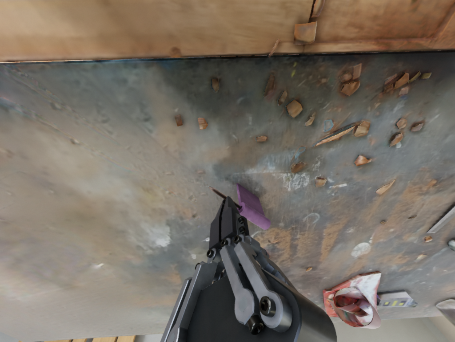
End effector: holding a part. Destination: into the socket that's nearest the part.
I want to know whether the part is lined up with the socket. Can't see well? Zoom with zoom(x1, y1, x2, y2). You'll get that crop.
zoom(180, 160, 280, 260)
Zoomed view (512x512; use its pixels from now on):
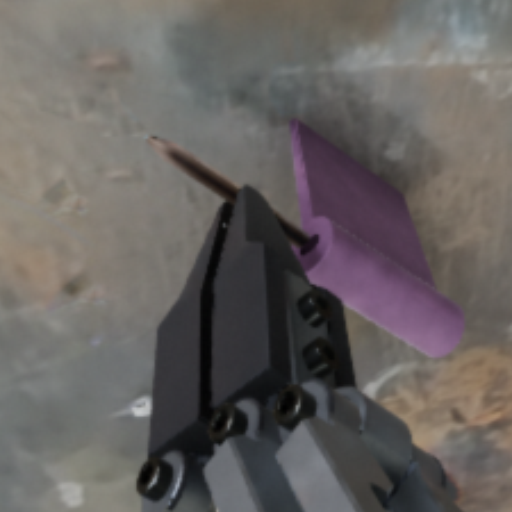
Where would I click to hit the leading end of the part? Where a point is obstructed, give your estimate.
(304, 241)
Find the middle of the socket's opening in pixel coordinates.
(309, 244)
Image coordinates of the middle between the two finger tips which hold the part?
(250, 193)
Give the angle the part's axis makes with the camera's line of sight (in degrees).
56 degrees
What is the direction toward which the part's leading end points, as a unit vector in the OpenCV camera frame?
[0.74, 0.56, 0.38]
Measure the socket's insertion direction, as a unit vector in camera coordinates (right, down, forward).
[0.76, 0.55, 0.34]
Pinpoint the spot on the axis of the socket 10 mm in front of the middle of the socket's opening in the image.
(276, 223)
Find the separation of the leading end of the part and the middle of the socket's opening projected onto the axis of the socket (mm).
0.2 mm
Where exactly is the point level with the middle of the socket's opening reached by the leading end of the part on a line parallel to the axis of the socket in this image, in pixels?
(304, 242)
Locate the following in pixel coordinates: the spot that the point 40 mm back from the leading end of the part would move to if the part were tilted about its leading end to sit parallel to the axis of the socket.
(165, 152)
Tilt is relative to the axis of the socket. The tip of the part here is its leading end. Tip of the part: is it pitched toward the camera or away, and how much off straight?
Away, 2°
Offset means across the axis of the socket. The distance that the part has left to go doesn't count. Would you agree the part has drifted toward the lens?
No
